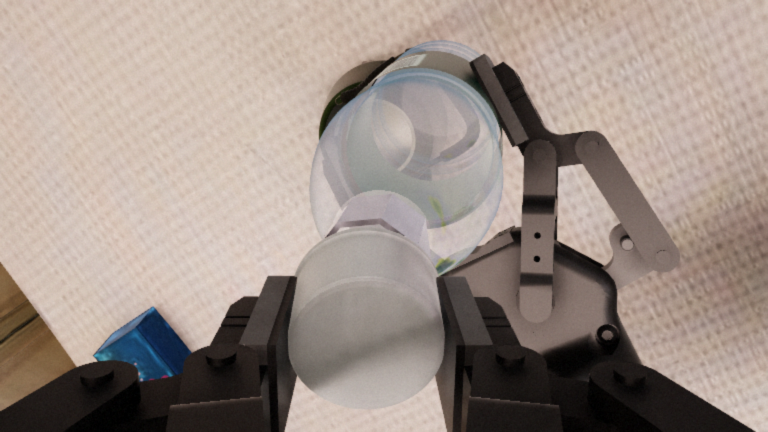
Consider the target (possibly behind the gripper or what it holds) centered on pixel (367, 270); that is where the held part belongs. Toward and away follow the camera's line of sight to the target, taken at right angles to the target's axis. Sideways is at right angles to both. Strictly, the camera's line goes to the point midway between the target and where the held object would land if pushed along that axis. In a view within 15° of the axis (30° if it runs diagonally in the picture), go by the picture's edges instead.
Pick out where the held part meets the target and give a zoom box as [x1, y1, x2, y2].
[290, 150, 530, 390]
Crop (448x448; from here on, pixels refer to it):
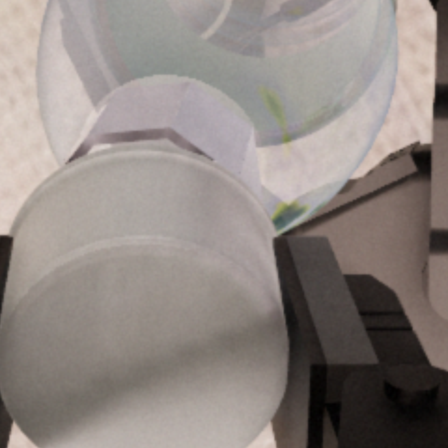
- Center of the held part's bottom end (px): (143, 268)
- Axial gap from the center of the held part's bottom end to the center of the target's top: 4.8 mm
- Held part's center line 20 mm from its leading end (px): (142, 363)
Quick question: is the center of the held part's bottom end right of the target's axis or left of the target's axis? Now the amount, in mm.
Right, 1.8 mm
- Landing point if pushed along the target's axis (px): (150, 251)
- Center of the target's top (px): (145, 225)
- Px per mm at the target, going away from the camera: 7.1
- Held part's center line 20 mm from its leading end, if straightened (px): (109, 352)
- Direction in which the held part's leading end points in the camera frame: [-0.02, -0.41, 0.91]
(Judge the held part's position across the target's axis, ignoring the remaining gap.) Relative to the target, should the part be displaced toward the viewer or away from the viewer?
Toward the viewer
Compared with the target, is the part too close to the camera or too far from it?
Too far
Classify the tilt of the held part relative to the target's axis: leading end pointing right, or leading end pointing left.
Left
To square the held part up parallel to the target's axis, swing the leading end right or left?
Right
